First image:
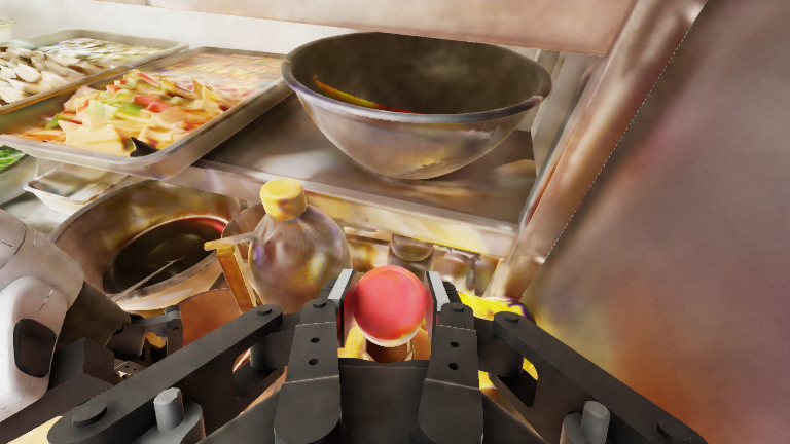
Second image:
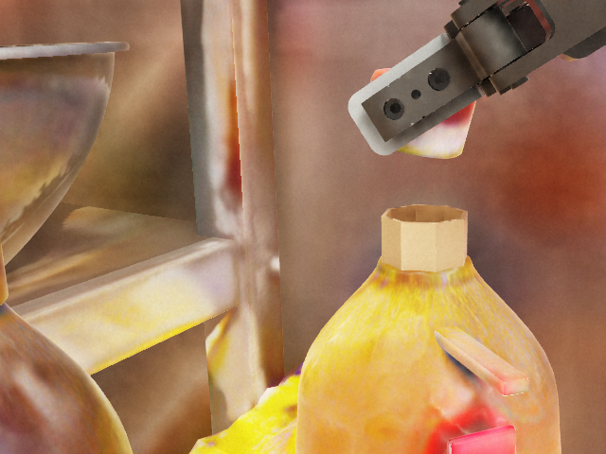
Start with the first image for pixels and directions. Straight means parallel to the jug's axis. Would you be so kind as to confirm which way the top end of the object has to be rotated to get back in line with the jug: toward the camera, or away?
Away

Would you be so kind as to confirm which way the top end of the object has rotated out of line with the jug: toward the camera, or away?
Toward

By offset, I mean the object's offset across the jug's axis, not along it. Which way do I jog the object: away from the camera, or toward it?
toward
